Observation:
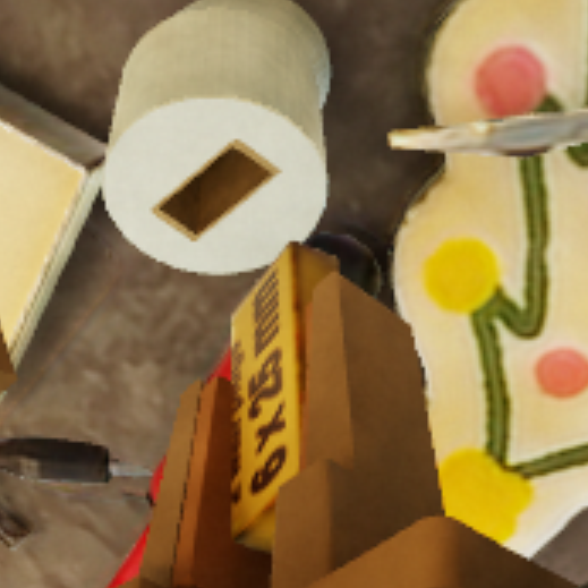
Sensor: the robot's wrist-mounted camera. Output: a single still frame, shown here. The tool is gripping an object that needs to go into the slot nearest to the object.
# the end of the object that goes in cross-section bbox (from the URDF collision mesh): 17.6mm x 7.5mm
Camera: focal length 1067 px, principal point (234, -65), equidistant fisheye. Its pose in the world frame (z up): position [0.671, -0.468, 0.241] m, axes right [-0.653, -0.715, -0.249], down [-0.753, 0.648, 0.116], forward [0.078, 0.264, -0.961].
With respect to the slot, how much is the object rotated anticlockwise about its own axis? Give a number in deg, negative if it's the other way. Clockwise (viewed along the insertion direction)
14

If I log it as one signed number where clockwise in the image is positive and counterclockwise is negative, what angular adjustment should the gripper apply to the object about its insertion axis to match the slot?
14°

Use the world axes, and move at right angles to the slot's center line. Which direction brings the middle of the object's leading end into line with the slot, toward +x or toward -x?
+x

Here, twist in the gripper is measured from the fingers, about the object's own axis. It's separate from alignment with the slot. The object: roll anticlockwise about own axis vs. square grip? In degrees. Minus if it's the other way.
11

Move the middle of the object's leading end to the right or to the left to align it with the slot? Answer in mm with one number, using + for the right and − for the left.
-11

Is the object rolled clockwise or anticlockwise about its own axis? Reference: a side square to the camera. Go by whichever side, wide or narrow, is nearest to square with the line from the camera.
clockwise

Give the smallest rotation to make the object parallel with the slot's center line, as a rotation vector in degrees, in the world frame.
[0, 0, 0]

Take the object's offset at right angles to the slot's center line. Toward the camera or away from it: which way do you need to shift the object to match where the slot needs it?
Away

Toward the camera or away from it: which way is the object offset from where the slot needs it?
Toward
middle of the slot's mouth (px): (214, 191)
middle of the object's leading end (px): (282, 283)
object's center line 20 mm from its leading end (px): (284, 386)
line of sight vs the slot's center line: 37°
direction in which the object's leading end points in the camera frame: [0.02, -0.40, 0.91]
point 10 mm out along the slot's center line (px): (212, 227)
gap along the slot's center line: 33 mm
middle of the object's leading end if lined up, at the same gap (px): (207, 323)
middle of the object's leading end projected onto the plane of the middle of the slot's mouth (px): (278, 152)
